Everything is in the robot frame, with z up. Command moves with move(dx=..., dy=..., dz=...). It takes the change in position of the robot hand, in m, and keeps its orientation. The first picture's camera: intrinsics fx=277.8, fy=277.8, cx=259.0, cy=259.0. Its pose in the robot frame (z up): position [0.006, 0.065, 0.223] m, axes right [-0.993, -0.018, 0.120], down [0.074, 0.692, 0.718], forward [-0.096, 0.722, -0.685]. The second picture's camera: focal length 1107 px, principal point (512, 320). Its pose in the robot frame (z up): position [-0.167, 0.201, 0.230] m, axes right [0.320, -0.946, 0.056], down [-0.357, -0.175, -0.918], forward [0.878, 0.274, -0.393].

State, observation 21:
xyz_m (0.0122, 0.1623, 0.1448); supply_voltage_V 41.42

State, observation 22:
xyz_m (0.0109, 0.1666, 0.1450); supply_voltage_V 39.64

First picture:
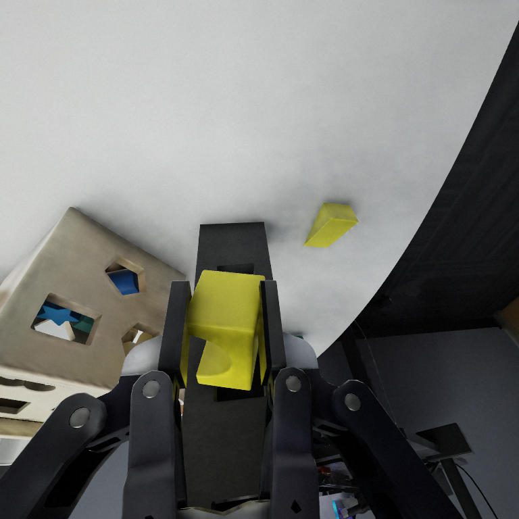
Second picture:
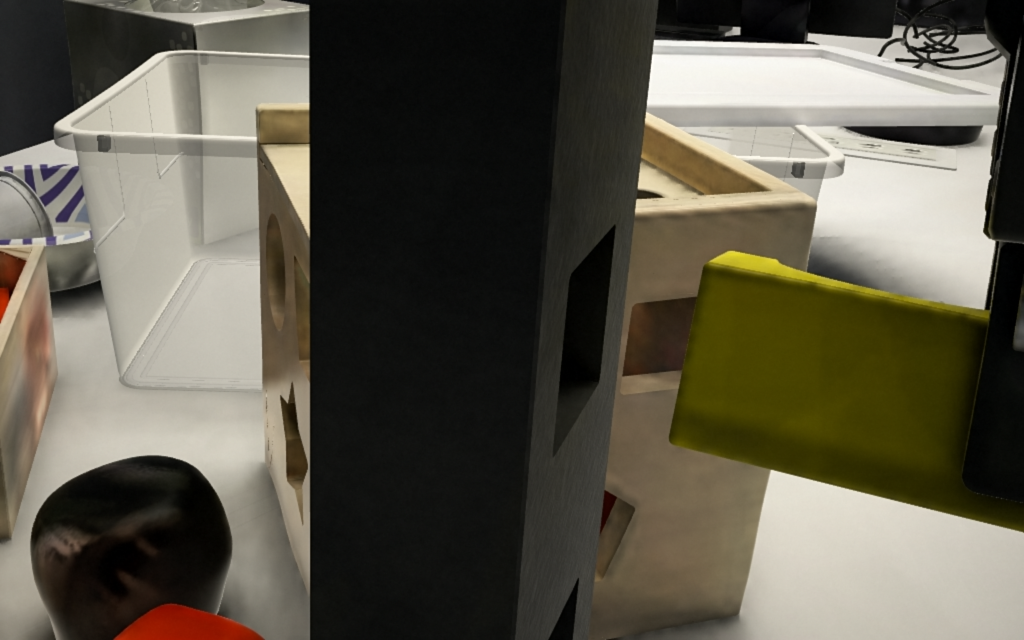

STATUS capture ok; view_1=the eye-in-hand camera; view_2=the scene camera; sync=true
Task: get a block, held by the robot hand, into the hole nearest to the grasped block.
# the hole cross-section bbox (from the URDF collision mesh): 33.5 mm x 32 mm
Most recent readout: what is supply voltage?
39.64 V
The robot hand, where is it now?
(0.0109, 0.1666, 0.1450)
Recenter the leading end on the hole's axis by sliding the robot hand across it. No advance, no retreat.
move(dx=-0.0048, dy=0.0000, dz=-0.0008)
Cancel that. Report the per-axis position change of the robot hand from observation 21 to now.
(-0.0013, 0.0043, 0.0002)
